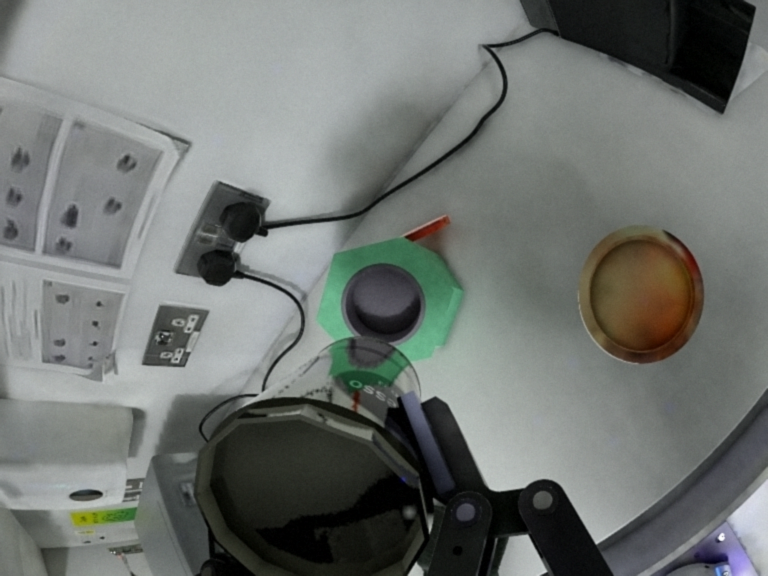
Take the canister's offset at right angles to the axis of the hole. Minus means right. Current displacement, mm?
-4.3 mm

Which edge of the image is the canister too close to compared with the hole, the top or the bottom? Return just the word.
bottom

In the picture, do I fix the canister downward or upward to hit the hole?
Fix it upward in the picture.

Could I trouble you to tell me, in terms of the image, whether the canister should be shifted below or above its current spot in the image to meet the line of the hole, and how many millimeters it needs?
Above, 34.0 mm

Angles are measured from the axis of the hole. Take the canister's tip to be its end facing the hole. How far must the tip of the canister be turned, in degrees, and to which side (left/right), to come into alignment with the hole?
3.0 degrees, right

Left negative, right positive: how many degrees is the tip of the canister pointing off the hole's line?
-3.0°

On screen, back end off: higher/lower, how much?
Higher, 6.3°

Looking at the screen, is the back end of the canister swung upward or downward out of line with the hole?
upward

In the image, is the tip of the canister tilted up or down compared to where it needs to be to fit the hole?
down
